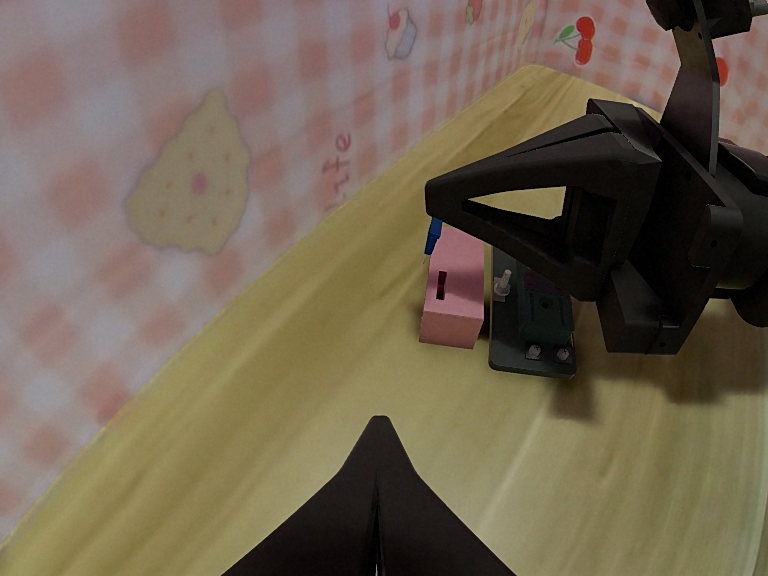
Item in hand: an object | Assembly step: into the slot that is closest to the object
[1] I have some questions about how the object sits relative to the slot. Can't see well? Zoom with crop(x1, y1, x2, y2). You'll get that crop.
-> crop(330, 200, 490, 360)
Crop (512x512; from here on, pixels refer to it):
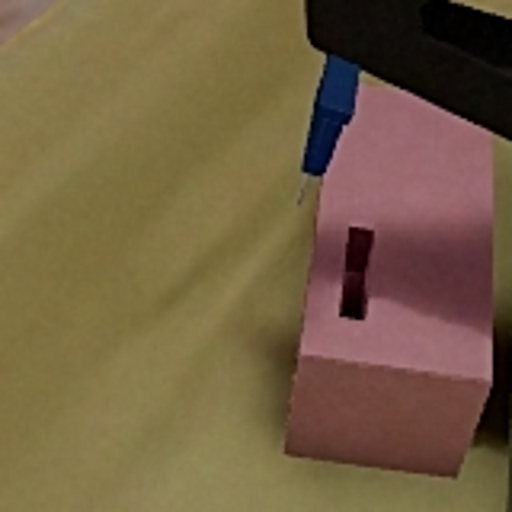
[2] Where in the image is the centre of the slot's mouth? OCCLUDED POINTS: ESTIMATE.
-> (357, 272)
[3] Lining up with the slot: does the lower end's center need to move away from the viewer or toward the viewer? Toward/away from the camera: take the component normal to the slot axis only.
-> Away
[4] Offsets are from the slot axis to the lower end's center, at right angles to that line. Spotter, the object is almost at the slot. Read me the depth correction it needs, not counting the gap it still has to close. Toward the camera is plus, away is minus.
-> -8 mm
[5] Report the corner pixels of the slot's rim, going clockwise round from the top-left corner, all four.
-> (348, 226), (374, 229), (366, 320), (339, 317)
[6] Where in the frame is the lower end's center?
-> (305, 173)
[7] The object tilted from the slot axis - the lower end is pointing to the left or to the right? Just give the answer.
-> Left
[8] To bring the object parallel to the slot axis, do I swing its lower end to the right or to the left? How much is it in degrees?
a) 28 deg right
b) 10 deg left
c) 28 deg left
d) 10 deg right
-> d
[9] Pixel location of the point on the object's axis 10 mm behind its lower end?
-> (325, 117)
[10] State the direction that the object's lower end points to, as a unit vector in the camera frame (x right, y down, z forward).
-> [-0.20, 0.69, 0.70]
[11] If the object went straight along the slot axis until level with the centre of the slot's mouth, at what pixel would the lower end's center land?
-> (288, 300)
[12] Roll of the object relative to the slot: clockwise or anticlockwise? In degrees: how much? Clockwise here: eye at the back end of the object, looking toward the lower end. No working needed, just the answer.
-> 2 deg clockwise
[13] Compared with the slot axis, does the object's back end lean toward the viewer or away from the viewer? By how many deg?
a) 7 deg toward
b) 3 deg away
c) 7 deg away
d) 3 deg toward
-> c
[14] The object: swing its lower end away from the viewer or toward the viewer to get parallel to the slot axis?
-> Away
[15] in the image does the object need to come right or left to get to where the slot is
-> right
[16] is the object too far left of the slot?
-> yes
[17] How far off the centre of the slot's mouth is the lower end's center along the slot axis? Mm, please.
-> 27 mm
